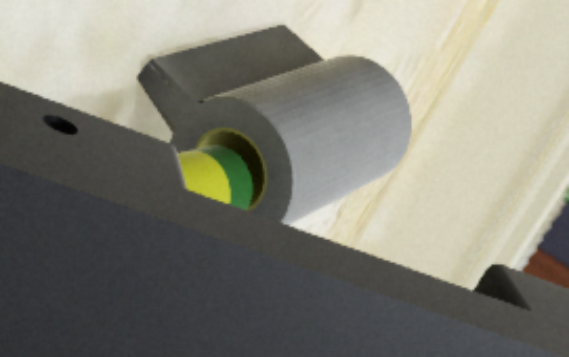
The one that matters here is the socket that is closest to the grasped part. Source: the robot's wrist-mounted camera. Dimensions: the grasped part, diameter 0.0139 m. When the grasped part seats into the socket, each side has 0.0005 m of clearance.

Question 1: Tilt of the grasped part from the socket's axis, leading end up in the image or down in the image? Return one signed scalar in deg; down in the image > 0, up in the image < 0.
5

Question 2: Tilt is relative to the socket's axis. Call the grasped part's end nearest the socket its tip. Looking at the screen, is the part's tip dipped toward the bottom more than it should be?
Yes

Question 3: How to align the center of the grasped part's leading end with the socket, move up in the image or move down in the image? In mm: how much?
1.5 mm up

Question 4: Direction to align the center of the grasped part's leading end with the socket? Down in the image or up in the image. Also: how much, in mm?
1.5 mm up

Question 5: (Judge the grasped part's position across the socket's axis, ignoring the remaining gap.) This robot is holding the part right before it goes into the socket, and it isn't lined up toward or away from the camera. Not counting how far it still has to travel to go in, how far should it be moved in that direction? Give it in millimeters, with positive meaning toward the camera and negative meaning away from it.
-1.8 mm
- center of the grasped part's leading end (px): [219, 184]
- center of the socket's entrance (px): [228, 171]
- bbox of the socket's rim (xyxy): [194, 130, 264, 211]
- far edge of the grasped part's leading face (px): [190, 197]
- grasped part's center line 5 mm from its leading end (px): [203, 189]
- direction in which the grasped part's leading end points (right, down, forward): [0.54, -0.19, 0.82]
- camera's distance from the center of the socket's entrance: 23.1 cm

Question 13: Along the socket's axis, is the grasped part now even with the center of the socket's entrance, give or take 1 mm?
no
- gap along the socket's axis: 6.5 mm
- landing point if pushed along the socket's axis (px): [239, 176]
